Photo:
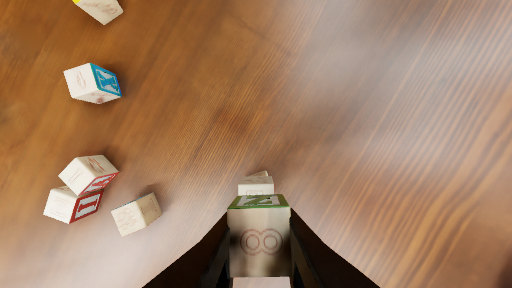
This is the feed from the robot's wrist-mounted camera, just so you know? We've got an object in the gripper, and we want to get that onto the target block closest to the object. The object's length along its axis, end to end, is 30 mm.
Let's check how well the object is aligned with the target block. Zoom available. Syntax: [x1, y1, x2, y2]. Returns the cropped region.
[190, 140, 330, 280]
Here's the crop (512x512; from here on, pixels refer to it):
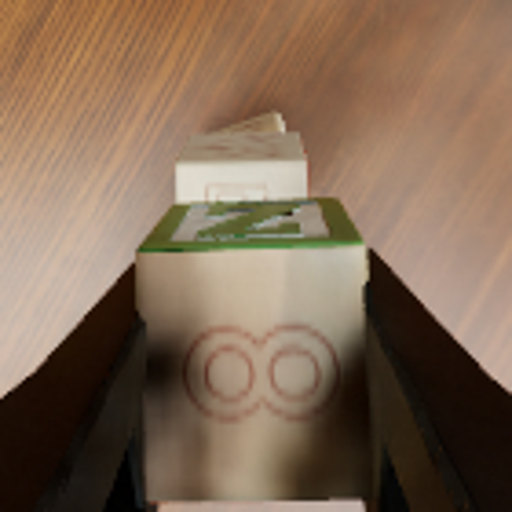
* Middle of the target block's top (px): [242, 225]
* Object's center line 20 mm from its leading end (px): [256, 335]
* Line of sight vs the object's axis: 19 degrees
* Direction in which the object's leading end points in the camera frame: [0.05, 0.12, 0.99]
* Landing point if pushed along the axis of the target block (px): [258, 222]
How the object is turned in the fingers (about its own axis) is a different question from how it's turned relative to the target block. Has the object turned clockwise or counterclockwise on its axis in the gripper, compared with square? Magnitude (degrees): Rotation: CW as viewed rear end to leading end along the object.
2 degrees counterclockwise
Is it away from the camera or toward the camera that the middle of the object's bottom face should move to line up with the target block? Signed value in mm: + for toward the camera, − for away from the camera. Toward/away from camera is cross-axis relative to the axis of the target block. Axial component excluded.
-1.0
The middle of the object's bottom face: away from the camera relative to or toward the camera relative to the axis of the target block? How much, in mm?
1.0 mm toward
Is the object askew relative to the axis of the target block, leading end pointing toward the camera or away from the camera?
Away
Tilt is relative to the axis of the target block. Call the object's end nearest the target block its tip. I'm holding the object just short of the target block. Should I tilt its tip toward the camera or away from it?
Toward the camera.
